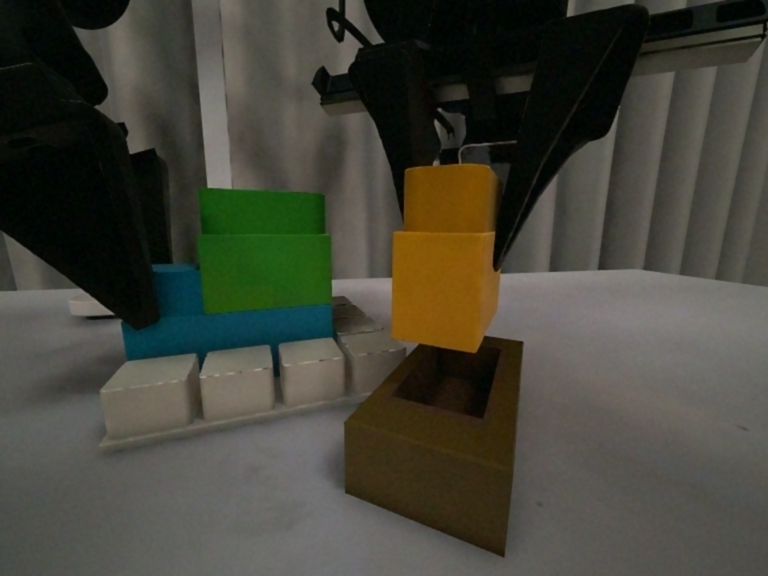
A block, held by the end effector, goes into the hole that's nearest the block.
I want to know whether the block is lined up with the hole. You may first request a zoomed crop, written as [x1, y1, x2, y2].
[310, 126, 760, 576]
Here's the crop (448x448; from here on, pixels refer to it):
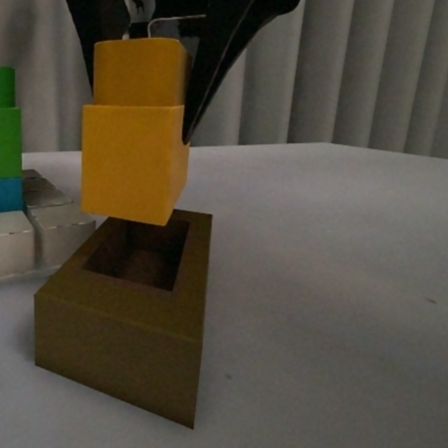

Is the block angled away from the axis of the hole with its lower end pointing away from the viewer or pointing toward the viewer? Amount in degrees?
0.1 deg away

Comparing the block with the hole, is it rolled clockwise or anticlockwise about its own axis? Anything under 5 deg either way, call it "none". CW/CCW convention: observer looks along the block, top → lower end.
none

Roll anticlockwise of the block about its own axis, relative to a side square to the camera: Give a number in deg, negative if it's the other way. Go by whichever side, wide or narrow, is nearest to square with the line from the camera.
-12.4

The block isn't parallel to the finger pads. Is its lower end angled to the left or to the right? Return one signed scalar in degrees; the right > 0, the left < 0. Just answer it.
0.9

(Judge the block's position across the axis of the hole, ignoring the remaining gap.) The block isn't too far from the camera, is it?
Yes, it is.

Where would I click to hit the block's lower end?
(141, 194)

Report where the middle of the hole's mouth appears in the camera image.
(144, 241)

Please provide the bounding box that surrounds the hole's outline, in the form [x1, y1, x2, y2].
[80, 211, 190, 291]

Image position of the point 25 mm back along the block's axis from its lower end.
(145, 135)

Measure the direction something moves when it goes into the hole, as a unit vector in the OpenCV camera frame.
[-0.01, 0.98, 0.20]

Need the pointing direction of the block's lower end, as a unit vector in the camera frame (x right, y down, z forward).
[-0.01, 0.98, 0.20]

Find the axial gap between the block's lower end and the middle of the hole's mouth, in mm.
19

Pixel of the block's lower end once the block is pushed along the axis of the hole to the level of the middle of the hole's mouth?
(139, 237)
